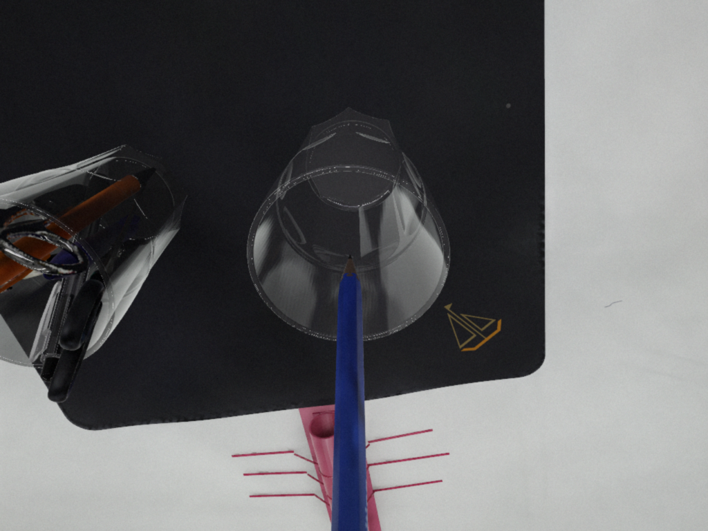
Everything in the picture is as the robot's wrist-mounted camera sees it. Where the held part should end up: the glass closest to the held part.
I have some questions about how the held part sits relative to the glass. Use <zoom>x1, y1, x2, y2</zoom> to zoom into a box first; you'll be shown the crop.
<zoom>170, 80, 540, 450</zoom>
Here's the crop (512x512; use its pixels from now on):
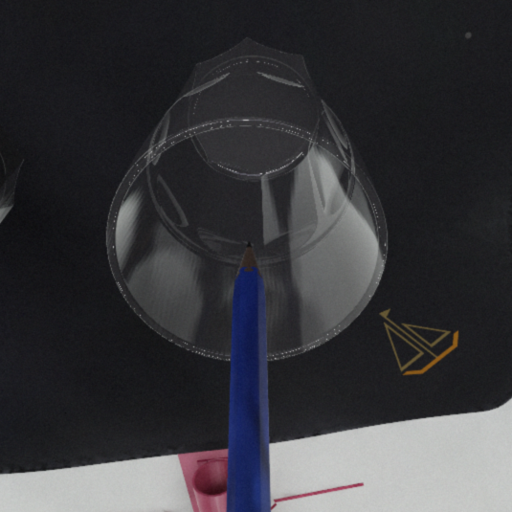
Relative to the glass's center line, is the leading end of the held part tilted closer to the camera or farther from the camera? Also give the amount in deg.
closer, 6.4°
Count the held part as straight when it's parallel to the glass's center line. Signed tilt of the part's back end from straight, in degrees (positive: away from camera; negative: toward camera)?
+6.4°
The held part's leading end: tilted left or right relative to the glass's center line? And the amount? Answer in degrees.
left, 1.4°
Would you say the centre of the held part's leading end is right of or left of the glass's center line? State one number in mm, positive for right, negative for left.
0.6
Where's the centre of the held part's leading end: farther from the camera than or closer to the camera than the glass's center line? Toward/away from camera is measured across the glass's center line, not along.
closer
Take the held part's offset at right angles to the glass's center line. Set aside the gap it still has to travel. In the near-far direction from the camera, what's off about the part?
It's too near the camera.
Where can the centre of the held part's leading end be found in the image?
(249, 242)
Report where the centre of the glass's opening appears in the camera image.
(246, 252)
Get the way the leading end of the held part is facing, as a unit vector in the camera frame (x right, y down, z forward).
[0.00, -0.60, 0.80]
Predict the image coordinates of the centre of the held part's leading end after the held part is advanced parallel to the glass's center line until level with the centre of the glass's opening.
(249, 234)
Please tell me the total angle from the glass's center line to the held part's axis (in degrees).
6.6°
